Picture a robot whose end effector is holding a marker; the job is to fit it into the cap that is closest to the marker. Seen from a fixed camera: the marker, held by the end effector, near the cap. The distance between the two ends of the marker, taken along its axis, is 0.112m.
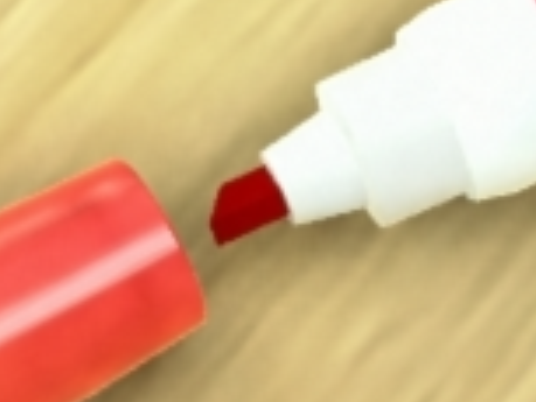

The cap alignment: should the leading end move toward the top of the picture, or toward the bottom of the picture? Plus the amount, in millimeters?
0.9 mm up

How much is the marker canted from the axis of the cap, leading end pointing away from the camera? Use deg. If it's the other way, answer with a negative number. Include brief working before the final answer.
Leading end at (207, 227)
20 mm back along its center line: (433, 124)
If it were straight, that would be at (423, 110)
The difference has a component of 2.7 px nearer to the camera
At about 2.57 px/mm, that's 2.7 / 2.57 = 1.1 mm
Its rear end leans asin(1.1 / 20) = 3° that way, so its leading end points further from the camera
=> 3

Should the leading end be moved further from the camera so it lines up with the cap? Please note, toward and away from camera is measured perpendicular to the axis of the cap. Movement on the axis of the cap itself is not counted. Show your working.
Leading end at (207, 227), cap at (160, 240)
Gap along the axis ≈ 3.4 mm
Pushed straight in, it lands at (171, 247)
Its miss has a component of 5.6 px nearer to the camera
Scale that way ≈ 2.07 px/mm
Offset = 5.6 / 2.07 = 2.7 mm
=> Yes

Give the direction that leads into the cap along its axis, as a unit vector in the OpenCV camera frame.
[-0.86, 0.47, -0.23]

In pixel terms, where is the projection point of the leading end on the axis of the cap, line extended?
(197, 220)

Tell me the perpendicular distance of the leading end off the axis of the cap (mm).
2.9
